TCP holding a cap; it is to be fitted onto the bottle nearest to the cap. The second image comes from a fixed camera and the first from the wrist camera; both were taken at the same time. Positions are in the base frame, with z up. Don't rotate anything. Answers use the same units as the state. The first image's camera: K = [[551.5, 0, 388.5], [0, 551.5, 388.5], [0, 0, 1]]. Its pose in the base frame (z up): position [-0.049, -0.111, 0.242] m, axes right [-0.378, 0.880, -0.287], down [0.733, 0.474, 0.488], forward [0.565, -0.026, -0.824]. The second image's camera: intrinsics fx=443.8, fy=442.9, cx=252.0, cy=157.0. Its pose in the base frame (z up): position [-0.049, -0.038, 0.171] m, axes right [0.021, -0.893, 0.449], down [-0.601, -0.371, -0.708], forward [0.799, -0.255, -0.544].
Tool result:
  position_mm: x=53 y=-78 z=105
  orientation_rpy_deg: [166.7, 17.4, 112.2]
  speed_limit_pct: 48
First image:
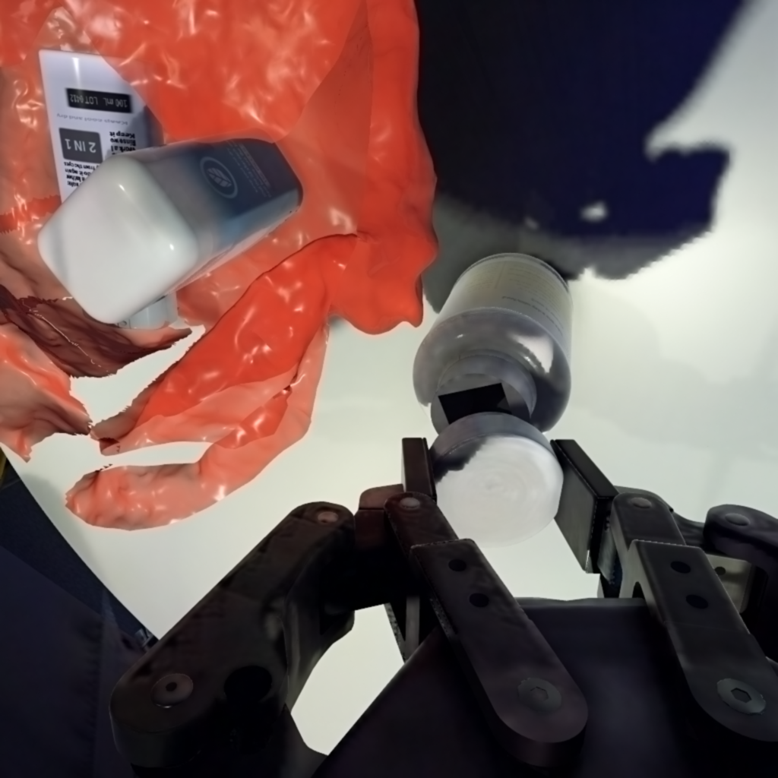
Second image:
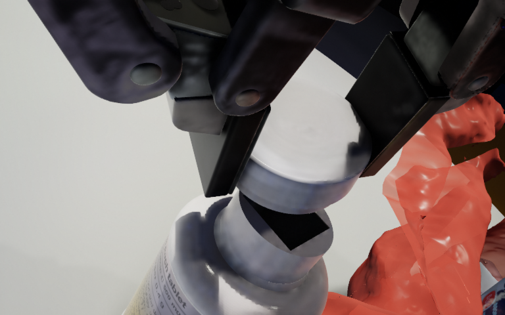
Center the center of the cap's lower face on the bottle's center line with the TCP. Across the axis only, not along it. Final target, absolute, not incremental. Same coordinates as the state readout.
x=47 y=-86 z=105
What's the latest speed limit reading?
48%
